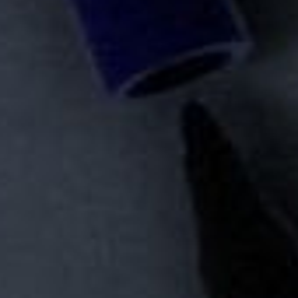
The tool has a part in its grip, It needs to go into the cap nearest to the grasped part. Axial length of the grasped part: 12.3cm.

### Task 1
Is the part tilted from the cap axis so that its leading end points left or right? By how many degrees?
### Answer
right, 1°

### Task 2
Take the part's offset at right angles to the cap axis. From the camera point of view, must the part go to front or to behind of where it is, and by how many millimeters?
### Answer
To front, 4.7 mm

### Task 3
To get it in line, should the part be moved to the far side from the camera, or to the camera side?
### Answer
To the camera side, 4.7 mm.

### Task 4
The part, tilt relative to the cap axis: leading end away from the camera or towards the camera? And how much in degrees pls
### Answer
away, 13°

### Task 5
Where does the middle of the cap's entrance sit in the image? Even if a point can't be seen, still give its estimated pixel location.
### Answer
[179, 73]

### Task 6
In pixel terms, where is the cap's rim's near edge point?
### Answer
[174, 62]

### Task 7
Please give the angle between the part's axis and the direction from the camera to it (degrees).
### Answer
66°

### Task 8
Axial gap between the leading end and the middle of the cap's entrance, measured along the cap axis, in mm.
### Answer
2.6 mm

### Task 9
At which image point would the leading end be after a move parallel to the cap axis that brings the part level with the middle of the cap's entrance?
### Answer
[180, 81]
